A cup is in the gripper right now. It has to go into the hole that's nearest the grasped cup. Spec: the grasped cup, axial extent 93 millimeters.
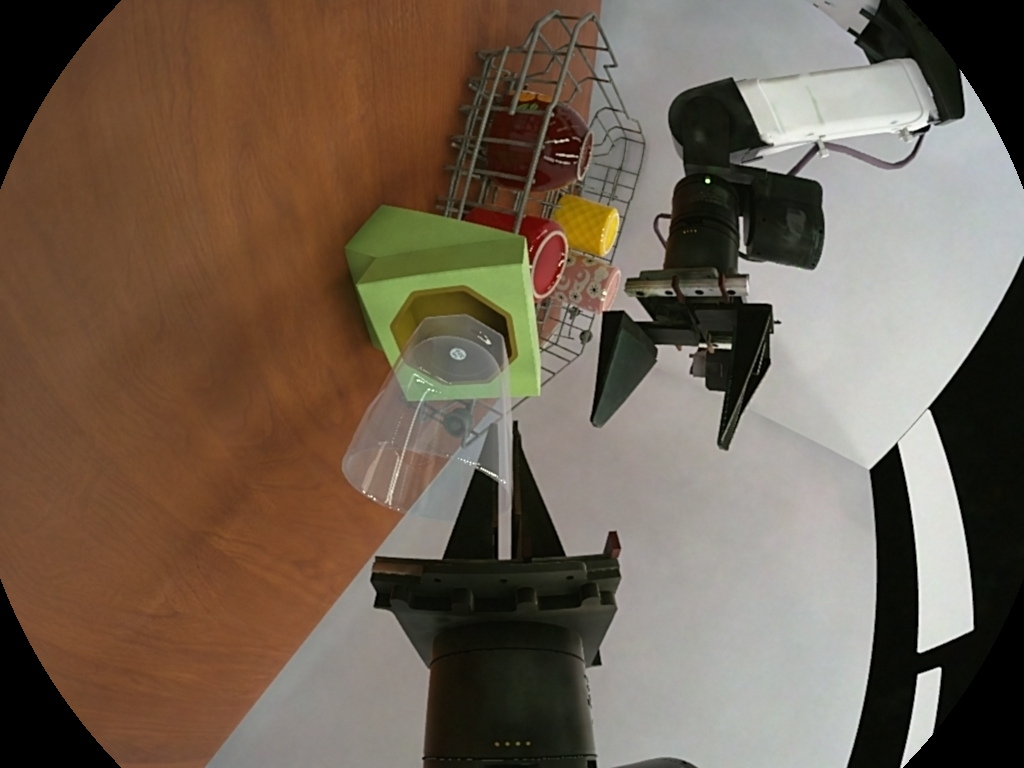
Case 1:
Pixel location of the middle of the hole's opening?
(453, 340)

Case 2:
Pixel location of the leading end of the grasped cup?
(458, 351)

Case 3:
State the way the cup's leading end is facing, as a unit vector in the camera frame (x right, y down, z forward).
[0.08, -0.76, 0.64]

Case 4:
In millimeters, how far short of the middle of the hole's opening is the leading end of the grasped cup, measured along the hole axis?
9.2 mm

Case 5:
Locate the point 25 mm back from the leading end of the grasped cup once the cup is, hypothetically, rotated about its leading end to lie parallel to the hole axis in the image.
(451, 380)

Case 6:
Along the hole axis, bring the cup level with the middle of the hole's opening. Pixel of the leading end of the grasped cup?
(460, 342)

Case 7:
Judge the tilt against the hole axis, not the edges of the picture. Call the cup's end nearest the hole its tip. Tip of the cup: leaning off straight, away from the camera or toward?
Toward

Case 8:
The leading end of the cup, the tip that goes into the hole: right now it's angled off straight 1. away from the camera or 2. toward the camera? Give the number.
2
